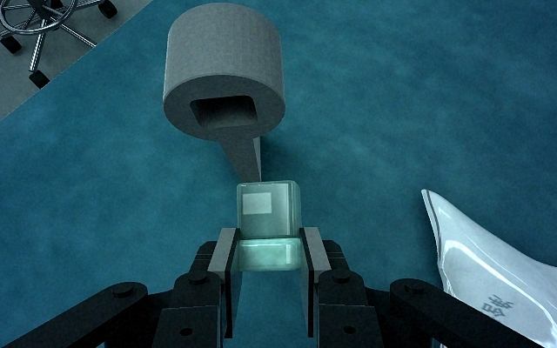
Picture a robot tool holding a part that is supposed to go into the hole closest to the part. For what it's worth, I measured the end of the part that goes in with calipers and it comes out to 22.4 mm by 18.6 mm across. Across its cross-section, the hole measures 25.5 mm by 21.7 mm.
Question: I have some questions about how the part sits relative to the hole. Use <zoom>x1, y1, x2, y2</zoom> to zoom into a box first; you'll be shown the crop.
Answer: <zoom>160, 40, 400, 280</zoom>
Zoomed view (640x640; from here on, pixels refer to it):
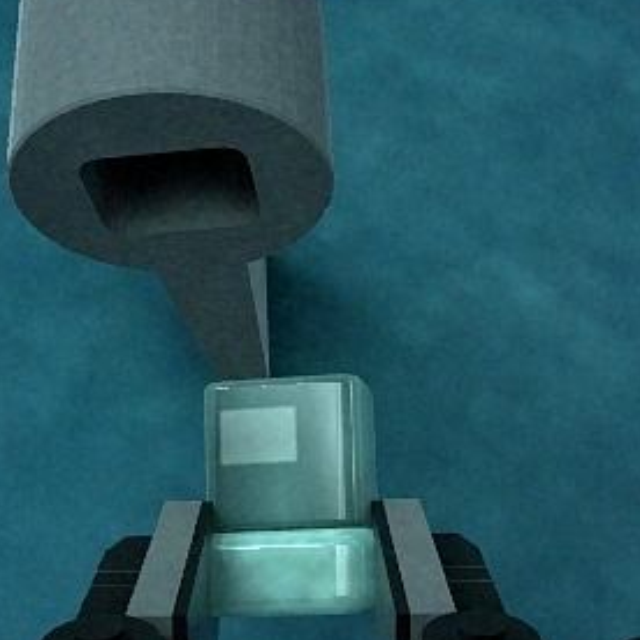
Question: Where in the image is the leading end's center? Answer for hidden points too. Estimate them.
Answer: (290,386)
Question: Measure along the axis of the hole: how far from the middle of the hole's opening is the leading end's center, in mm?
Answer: 32.0 mm
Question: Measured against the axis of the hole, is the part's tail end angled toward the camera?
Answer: No
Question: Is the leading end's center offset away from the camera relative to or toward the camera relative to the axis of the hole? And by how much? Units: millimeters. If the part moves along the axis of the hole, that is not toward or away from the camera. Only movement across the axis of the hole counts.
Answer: Away, 2.0 mm
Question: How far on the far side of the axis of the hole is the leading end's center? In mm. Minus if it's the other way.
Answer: 2.0
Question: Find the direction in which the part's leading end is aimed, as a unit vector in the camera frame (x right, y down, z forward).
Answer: [-0.04, -0.98, 0.19]
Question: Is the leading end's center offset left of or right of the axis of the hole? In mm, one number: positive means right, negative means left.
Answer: 17.0
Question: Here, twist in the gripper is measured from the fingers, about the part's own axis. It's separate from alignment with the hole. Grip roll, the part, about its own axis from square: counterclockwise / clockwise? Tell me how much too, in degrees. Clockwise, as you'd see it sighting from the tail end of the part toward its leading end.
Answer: Counterclockwise, 10.5°
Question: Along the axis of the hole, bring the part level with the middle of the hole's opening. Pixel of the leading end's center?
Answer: (282,200)
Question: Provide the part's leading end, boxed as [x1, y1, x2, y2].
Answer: [198, 371, 375, 400]
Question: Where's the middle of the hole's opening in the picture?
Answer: (173,194)
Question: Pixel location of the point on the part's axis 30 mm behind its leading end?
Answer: (297,598)
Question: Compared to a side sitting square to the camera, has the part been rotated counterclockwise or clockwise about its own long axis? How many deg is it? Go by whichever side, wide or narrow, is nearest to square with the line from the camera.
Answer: Counterclockwise, 10.8°
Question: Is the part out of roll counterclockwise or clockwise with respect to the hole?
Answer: Counterclockwise
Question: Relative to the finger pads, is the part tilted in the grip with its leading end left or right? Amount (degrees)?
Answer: Left, 1.4°
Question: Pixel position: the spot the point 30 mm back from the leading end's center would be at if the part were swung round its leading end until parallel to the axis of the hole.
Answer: (299,592)
